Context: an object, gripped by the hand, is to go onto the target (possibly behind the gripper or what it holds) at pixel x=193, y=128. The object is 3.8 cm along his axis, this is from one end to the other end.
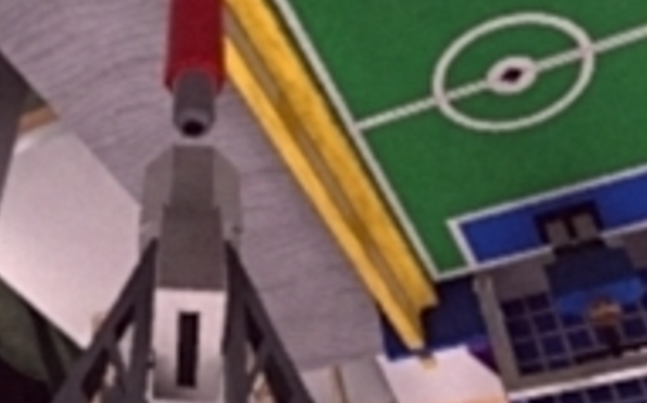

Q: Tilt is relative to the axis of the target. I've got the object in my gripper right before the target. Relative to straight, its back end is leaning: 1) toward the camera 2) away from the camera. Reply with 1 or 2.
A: 1
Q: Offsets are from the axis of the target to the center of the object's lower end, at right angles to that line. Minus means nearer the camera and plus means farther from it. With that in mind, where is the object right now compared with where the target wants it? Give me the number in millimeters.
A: -3.5 mm
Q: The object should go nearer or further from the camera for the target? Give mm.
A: Further, 3.5 mm.
